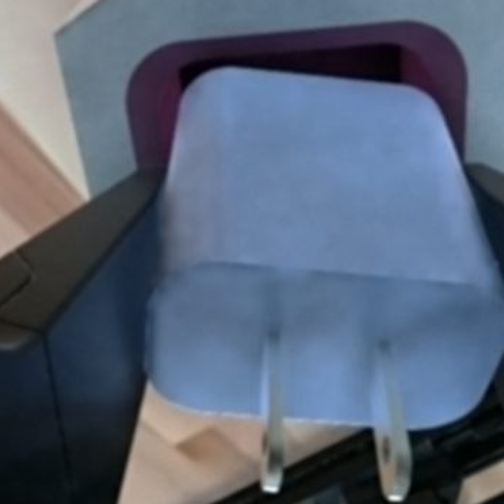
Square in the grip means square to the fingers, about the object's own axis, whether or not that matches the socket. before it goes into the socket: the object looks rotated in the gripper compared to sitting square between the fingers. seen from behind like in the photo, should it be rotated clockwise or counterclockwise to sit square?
counterclockwise
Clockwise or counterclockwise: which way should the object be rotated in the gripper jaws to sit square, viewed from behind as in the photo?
Counterclockwise
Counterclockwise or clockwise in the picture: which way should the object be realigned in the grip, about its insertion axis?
counterclockwise
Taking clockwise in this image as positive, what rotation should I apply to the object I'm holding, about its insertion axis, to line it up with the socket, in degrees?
-12°
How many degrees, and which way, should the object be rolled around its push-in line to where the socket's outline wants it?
12° counterclockwise.
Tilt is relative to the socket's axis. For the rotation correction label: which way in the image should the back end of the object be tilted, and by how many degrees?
Right, 2°
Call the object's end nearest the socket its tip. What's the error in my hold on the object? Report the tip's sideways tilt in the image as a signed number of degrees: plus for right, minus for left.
2°
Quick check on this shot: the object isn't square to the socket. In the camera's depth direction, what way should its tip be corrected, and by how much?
Away from the camera, 9°
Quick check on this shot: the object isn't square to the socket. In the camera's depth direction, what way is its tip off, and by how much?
Toward the camera, 9°
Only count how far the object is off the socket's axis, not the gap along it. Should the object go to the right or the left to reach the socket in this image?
The left
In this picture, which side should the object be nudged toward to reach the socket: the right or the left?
It should be nudged toward the left.
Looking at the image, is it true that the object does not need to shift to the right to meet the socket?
Yes
